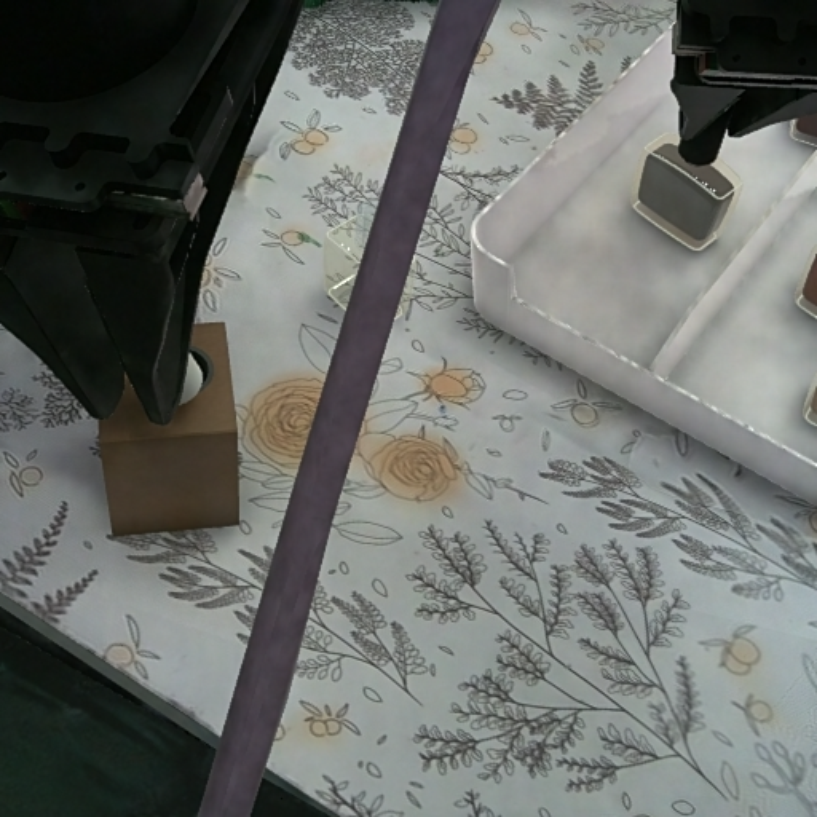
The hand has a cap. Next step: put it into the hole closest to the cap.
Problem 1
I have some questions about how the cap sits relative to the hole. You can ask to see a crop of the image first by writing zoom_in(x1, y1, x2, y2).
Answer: zoom_in(60, 310, 260, 510)
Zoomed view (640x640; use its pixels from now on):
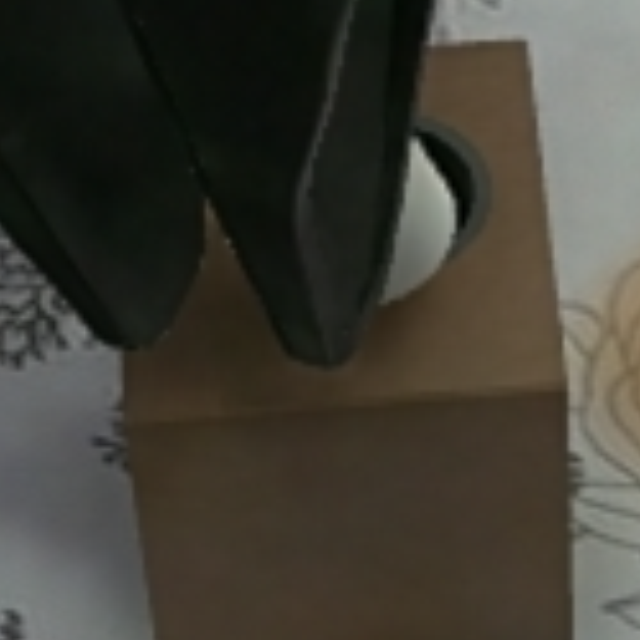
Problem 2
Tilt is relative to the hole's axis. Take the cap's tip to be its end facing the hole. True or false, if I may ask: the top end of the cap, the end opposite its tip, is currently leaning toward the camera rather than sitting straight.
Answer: True
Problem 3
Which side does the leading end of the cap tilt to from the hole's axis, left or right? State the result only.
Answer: Right
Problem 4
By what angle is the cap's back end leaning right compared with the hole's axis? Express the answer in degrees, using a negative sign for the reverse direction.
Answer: -16.8
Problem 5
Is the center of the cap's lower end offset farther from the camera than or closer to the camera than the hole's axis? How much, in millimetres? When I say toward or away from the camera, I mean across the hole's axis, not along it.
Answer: 10.2 mm closer
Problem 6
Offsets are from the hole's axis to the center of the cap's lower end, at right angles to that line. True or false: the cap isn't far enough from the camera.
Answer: True
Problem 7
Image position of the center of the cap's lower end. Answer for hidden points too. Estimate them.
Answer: (377, 236)
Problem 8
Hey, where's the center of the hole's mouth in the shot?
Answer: (379, 193)
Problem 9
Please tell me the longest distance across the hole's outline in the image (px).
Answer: 193
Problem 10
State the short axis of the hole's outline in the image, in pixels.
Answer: 143
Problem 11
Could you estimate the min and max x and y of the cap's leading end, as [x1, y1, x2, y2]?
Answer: [297, 164, 457, 309]
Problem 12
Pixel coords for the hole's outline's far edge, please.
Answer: (374, 122)
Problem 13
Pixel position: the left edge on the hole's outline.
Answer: (282, 199)
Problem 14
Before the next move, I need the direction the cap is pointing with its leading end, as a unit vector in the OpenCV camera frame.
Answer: [0.19, 0.47, 0.86]
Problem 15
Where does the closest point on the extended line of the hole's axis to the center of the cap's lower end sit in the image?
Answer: (376, 153)
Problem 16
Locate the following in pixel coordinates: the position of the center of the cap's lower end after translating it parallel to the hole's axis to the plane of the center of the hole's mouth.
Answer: (380, 276)
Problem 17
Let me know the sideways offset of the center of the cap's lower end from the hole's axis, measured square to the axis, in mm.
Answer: 10.2
